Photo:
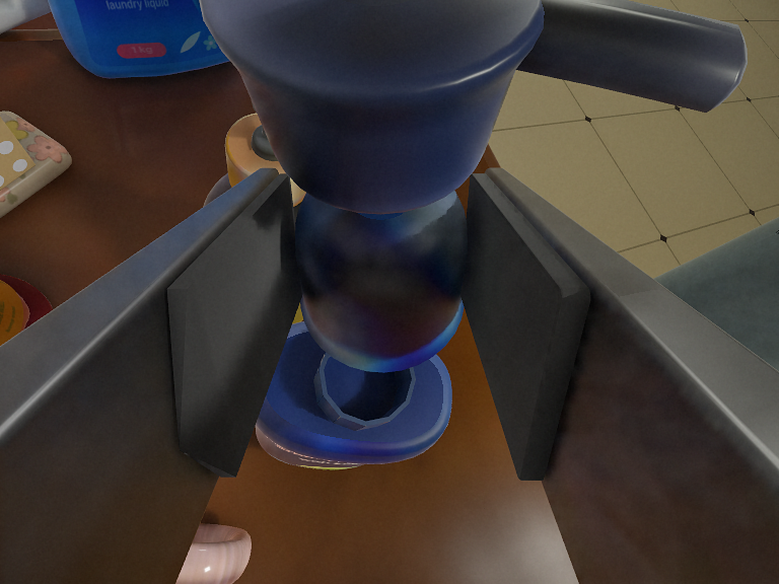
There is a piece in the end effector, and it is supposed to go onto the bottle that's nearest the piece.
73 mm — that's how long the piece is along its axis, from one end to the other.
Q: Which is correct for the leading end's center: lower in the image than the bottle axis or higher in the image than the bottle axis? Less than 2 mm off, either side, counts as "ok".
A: Higher
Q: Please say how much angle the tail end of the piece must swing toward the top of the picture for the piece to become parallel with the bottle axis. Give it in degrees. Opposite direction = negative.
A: -2.1
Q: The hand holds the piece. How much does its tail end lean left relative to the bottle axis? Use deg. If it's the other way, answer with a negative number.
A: +15.0
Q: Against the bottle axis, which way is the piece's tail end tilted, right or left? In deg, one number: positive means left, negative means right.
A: +15.0
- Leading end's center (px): x=382, y=291
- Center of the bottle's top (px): x=369, y=374
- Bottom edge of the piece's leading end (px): x=381, y=372
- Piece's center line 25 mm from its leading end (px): x=381, y=237
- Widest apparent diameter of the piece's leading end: 165 px
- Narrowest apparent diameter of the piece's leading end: 148 px
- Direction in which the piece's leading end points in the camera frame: [-0.01, 0.43, 0.90]
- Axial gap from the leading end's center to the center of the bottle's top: 38.3 mm
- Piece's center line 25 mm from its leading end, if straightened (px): x=413, y=243
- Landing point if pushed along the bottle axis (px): x=353, y=335
